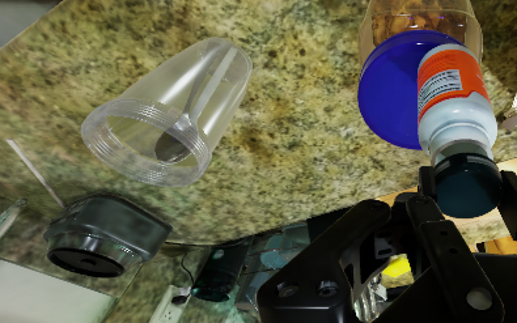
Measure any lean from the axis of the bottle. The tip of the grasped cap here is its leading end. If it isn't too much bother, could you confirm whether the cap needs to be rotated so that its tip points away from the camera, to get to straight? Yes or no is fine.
No
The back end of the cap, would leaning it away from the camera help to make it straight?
Yes
